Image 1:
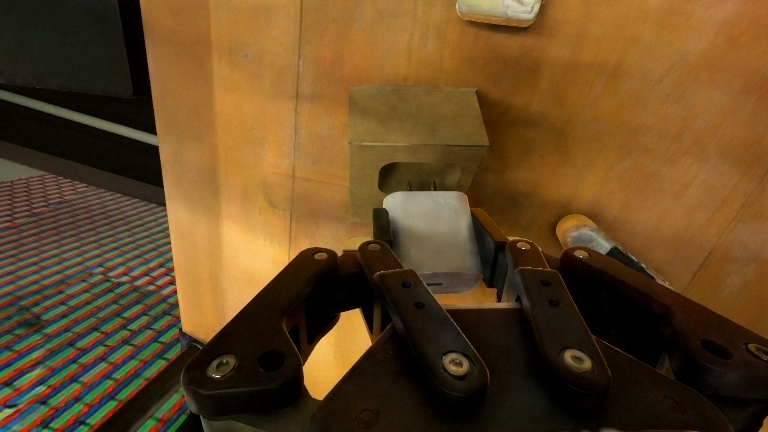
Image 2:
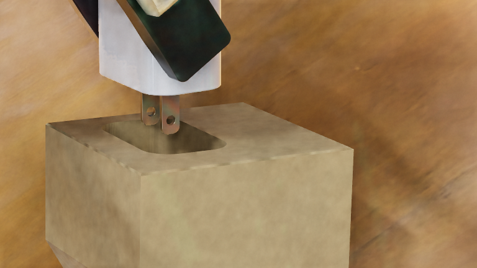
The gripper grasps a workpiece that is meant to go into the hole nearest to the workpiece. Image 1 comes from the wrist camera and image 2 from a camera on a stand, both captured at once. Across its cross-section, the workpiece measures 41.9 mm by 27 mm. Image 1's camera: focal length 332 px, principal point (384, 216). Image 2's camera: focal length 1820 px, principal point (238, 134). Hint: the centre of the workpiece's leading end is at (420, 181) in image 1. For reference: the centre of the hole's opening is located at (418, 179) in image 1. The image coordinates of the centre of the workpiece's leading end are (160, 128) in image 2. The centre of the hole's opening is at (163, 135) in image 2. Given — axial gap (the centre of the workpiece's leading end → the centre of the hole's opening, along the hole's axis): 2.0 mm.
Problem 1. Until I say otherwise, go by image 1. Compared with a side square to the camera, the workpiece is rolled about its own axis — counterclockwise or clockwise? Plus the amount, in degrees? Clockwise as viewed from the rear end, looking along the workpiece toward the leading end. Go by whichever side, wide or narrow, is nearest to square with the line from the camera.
Clockwise, 12°
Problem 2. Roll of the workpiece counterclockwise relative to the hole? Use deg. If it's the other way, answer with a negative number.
2
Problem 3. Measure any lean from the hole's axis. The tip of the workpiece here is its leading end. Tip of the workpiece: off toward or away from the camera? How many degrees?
Away, 2°
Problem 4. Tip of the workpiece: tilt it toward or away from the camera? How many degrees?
Toward, 2°
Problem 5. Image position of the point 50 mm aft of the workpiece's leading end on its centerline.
(431, 268)
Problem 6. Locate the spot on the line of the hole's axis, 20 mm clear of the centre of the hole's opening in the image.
(422, 211)
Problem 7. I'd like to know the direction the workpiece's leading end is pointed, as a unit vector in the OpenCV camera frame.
[-0.04, -0.84, 0.54]
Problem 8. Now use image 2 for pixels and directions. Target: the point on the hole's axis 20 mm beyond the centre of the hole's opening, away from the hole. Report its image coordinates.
(164, 73)
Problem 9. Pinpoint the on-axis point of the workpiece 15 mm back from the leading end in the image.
(159, 82)
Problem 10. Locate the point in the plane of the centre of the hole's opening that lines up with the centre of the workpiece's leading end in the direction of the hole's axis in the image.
(159, 135)
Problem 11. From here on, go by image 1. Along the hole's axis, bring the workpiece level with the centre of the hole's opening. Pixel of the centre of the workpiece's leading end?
(420, 179)
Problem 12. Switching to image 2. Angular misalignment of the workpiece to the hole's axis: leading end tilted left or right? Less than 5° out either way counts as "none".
none
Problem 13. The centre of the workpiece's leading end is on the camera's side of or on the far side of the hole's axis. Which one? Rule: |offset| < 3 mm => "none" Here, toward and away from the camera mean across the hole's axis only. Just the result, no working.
none
